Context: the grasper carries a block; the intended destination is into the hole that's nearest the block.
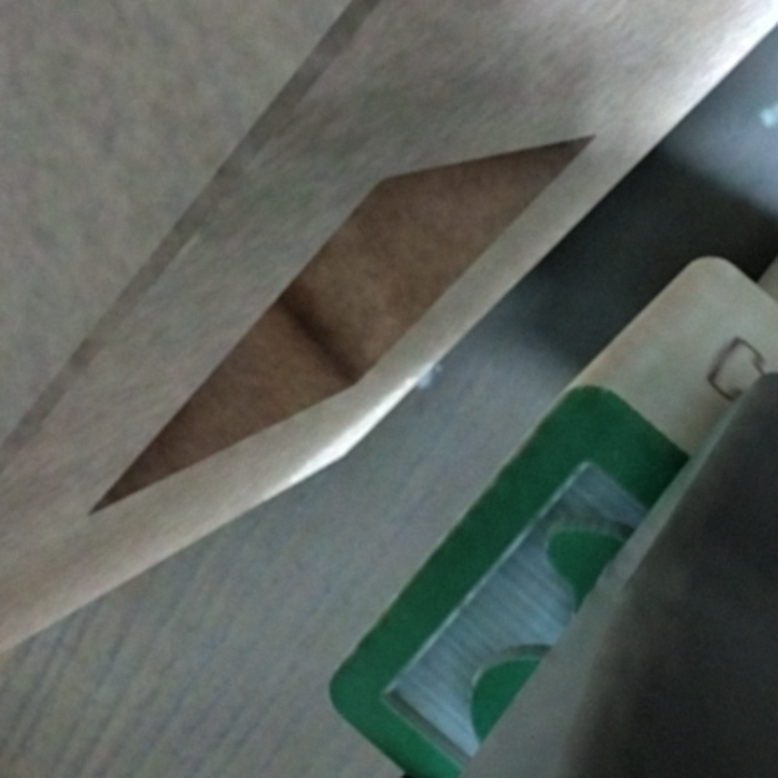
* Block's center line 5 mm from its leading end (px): [581, 497]
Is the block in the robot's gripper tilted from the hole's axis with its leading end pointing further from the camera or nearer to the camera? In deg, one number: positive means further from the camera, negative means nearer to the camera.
0
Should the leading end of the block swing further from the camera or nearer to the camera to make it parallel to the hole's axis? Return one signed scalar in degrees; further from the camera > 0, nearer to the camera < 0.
0
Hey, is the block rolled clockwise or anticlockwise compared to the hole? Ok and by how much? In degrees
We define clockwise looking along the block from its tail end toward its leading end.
1° anticlockwise
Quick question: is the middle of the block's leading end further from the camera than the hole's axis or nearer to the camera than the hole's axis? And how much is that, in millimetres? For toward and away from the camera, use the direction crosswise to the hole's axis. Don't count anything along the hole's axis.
2 mm further
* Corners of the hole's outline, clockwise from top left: [382, 177], [599, 133], [355, 385], [82, 519]
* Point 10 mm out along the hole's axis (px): [462, 420]
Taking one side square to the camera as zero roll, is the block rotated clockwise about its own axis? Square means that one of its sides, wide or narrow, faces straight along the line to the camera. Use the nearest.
No
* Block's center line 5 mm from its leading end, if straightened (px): [573, 505]
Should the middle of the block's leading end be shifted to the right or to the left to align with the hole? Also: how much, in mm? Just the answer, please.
2 mm left
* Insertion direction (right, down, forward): [-0.66, -0.75, 0.02]
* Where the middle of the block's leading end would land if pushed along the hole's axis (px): [391, 294]
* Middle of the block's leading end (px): [526, 450]
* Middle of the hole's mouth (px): [365, 308]
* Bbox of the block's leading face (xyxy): [311, 243, 706, 696]
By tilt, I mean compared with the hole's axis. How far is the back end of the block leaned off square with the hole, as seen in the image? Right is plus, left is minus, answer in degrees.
8°
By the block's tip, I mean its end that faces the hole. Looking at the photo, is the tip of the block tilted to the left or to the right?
To the left.
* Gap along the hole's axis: 14 mm
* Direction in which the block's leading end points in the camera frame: [-0.76, -0.65, 0.00]
